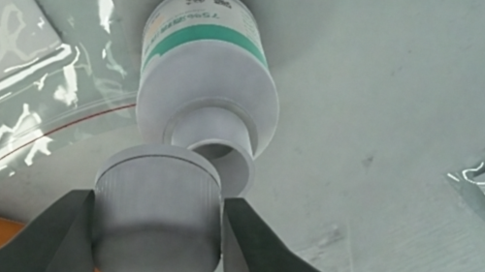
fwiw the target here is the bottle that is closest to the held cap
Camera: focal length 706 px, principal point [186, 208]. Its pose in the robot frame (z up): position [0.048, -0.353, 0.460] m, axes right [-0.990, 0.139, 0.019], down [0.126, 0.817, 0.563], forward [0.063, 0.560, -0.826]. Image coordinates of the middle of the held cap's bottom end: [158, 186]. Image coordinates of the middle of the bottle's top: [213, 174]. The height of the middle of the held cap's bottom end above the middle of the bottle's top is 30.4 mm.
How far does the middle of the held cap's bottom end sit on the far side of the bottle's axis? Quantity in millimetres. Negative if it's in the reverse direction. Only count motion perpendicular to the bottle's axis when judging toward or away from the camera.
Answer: -16.3
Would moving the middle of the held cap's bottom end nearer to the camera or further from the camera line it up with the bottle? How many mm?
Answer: 16.3 mm further
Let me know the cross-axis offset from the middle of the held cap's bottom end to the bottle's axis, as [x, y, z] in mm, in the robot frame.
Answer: [-12.0, 17.6, 0.0]
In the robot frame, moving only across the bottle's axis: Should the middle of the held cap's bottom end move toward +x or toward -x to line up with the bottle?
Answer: -x
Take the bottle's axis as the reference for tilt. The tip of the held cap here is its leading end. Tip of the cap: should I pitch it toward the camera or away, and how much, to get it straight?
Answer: Away, 17.1°
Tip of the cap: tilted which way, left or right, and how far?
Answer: 1.6° to the right
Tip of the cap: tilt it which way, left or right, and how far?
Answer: 1.6° to the left
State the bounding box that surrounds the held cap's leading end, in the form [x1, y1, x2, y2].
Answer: [95, 142, 220, 224]
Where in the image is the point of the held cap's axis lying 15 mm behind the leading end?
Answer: [156, 240]
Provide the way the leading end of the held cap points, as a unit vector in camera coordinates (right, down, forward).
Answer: [0.00, -0.78, 0.62]
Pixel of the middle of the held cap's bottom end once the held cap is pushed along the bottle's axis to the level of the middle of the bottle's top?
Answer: [159, 123]
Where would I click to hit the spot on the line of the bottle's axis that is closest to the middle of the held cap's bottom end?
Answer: [219, 241]
